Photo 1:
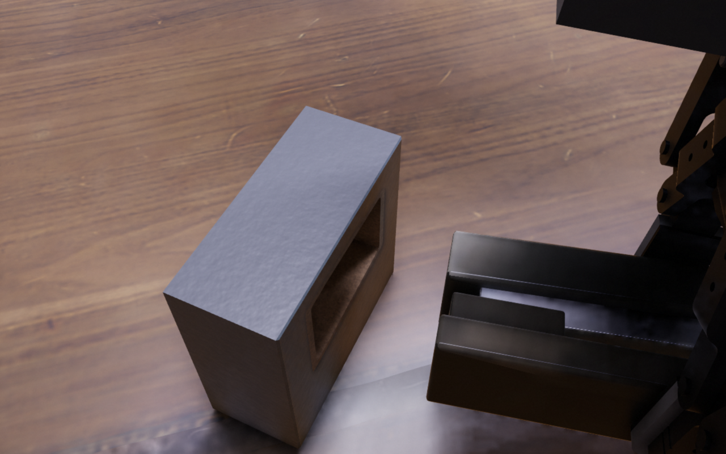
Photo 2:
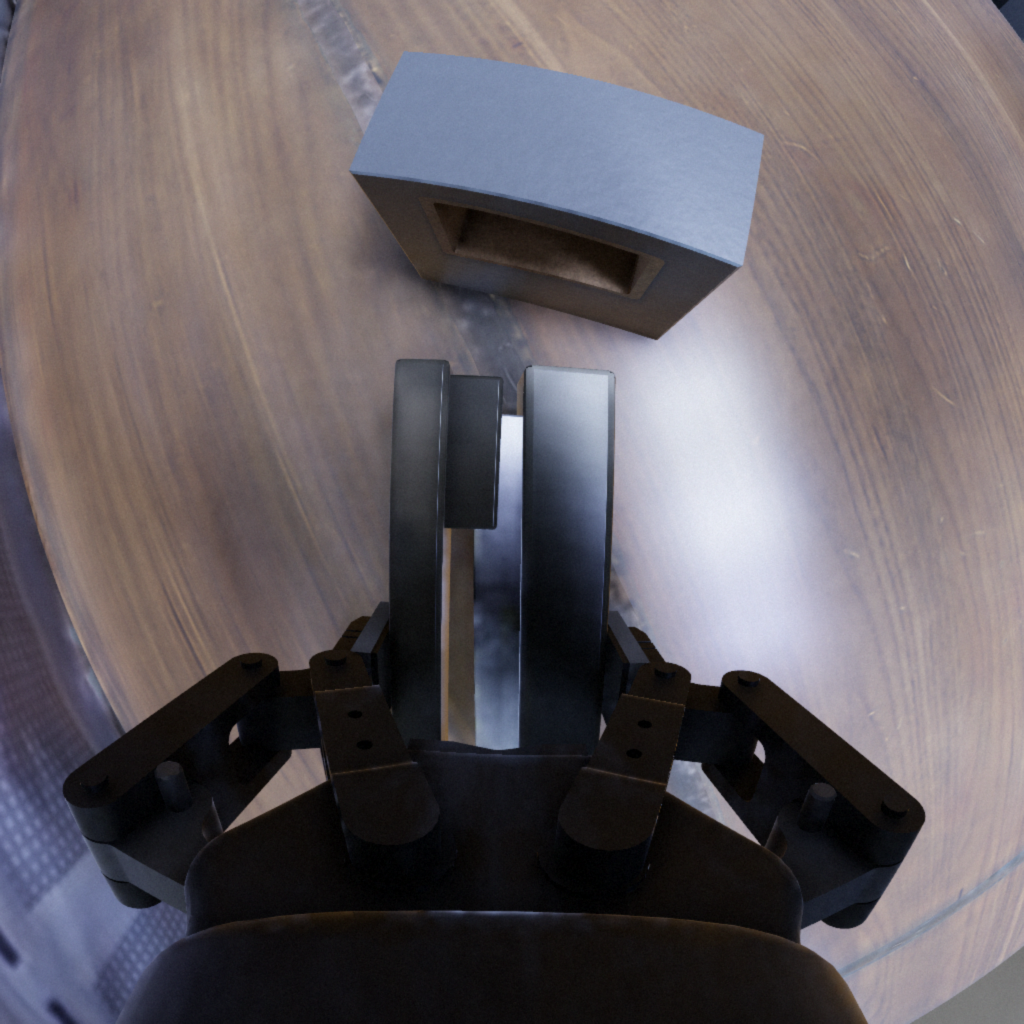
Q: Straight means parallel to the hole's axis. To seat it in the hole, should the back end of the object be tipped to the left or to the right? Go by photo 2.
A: left
